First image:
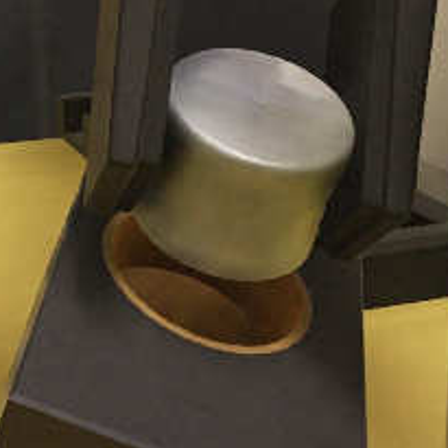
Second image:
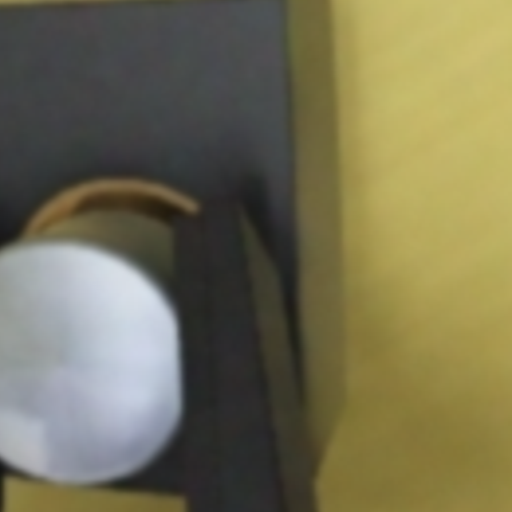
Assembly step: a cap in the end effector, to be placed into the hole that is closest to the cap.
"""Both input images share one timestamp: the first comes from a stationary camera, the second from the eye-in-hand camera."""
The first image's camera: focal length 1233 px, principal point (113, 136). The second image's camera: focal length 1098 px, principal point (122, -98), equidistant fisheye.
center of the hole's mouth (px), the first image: (208, 272)
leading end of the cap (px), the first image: (219, 219)
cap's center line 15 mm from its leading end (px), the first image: (247, 142)
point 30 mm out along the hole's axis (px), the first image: (282, 119)
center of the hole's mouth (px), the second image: (128, 304)
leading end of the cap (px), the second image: (115, 319)
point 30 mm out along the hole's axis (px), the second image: (39, 385)
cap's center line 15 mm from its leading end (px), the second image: (81, 350)
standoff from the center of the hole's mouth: 11 mm
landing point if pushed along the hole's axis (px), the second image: (143, 293)
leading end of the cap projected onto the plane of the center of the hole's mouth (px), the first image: (193, 273)

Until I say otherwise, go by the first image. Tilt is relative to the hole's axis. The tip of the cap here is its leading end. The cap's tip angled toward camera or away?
away

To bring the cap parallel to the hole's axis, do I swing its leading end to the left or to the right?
left

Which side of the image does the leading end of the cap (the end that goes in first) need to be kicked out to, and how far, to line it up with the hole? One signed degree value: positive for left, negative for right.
4°

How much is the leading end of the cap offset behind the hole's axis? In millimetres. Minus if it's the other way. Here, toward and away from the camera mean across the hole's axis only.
-2

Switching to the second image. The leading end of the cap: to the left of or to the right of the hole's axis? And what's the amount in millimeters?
2 mm right
